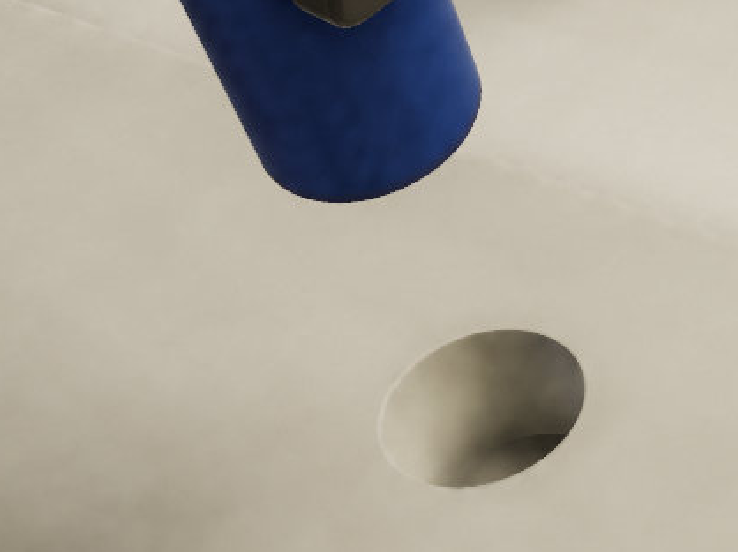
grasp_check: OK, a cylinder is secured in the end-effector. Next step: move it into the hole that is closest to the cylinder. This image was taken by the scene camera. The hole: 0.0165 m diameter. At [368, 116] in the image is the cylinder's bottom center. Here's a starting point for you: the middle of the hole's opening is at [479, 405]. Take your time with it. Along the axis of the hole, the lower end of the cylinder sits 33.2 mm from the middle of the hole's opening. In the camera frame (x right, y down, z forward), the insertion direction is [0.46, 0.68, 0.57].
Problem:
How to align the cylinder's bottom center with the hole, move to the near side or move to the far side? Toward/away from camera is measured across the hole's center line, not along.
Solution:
far side
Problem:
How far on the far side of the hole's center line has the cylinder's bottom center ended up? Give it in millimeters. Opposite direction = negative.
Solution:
-2.6
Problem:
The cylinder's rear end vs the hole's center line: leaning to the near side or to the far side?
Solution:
near side
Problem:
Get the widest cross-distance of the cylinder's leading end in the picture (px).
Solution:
235 px
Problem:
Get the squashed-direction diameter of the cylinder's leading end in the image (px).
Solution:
162 px
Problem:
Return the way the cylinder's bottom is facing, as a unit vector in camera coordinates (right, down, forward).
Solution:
[0.43, 0.58, 0.69]
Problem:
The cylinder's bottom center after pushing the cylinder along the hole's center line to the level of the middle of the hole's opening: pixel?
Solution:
[508, 417]
